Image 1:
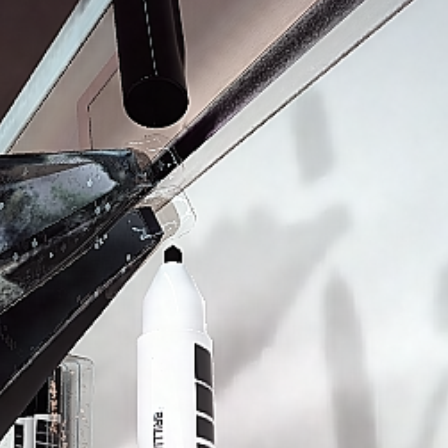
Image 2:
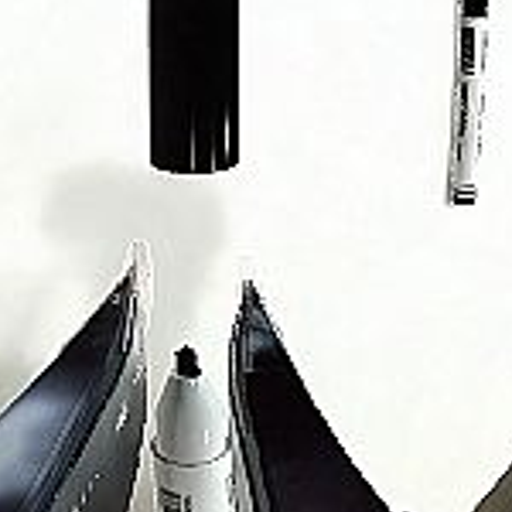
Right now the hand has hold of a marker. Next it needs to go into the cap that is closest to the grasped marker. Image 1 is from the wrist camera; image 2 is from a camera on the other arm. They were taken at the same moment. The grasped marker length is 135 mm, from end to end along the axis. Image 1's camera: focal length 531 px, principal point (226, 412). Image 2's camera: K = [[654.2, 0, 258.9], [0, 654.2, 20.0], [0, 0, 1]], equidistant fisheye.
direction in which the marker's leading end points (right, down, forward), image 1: [-0.04, -0.97, 0.23]
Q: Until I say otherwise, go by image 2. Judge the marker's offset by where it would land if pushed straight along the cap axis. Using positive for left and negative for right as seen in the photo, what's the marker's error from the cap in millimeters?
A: +2.1 mm
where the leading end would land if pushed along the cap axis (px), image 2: (181, 162)
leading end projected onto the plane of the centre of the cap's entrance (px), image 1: (156, 111)
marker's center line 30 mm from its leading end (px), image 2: (191, 471)
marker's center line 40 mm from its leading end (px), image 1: (176, 420)
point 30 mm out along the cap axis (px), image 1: (170, 218)
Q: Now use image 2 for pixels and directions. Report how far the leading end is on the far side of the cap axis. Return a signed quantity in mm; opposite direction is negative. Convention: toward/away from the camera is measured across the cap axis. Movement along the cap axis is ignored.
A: -0.2
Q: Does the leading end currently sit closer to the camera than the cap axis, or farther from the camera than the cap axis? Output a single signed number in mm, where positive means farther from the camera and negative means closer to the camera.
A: -0.2
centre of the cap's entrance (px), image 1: (156, 104)
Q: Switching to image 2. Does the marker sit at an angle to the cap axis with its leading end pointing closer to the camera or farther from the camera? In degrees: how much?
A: farther, 5°
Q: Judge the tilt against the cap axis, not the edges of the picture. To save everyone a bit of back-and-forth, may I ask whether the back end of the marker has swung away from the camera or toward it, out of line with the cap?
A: Toward
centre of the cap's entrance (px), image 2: (194, 161)
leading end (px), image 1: (172, 244)
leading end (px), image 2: (185, 344)
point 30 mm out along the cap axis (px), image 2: (196, 319)
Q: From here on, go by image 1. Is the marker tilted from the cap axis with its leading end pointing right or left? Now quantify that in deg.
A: right, 5°
